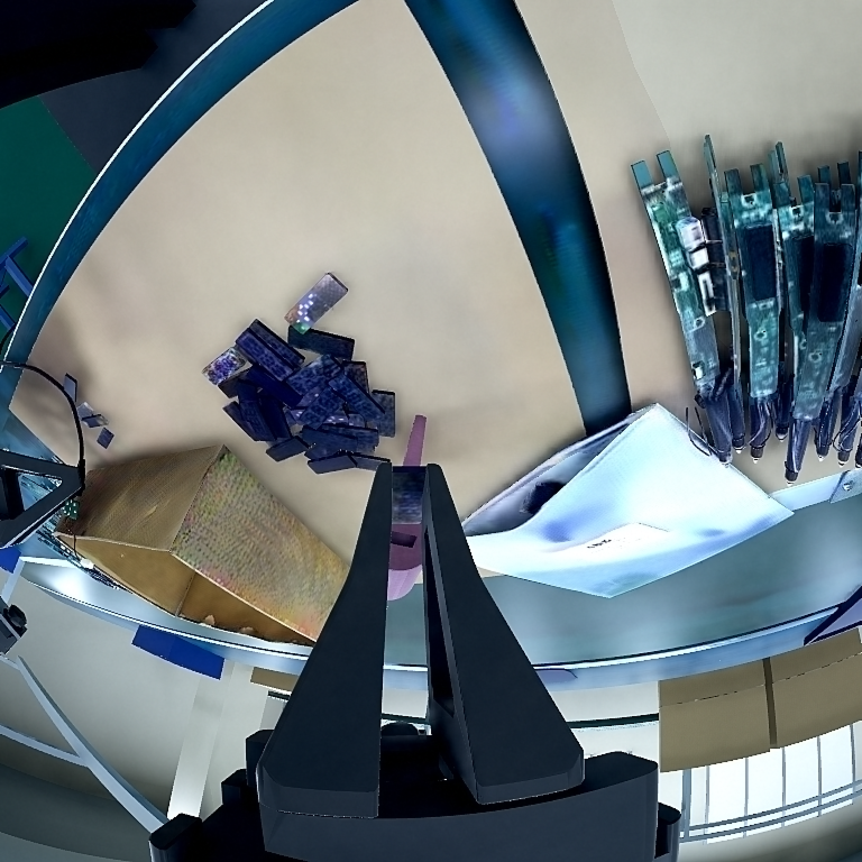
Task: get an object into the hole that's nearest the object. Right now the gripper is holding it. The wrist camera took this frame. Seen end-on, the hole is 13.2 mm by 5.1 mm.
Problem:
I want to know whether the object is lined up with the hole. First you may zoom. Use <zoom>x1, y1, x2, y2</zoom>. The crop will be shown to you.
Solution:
<zoom>300, 440, 470, 610</zoom>
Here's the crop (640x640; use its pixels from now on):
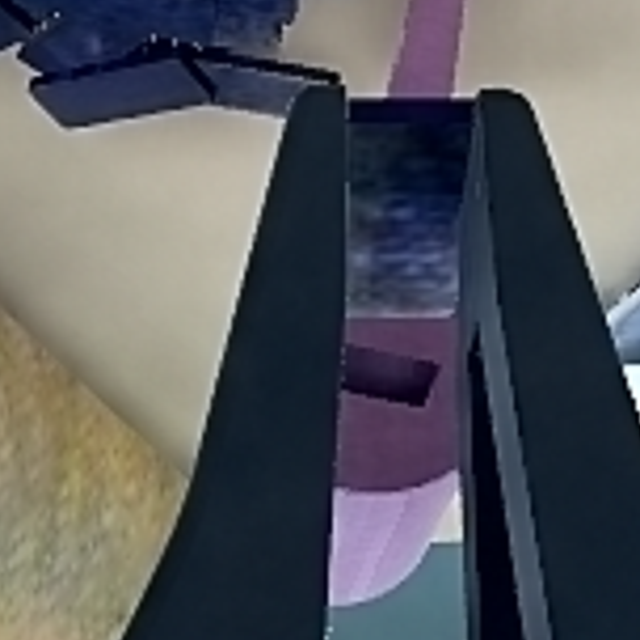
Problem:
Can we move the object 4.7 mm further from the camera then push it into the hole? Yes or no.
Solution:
No. Swing the object's tail end 6° to the right, pivoting on its leading end. Turn it 12° clockwise, as seen from its tail end. Then make that move, and slide it straight in.
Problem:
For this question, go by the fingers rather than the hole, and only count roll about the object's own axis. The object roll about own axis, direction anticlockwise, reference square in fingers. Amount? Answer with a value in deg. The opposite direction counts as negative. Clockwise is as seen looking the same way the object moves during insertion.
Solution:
2
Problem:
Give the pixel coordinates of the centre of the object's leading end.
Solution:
[391, 306]
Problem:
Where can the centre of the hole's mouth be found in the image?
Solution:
[371, 372]
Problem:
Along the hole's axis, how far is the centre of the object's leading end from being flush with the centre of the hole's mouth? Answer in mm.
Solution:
22.3 mm
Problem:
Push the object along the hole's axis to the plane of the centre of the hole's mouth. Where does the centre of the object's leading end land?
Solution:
[355, 414]
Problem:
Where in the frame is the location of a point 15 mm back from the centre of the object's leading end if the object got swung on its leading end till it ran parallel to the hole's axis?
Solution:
[422, 213]
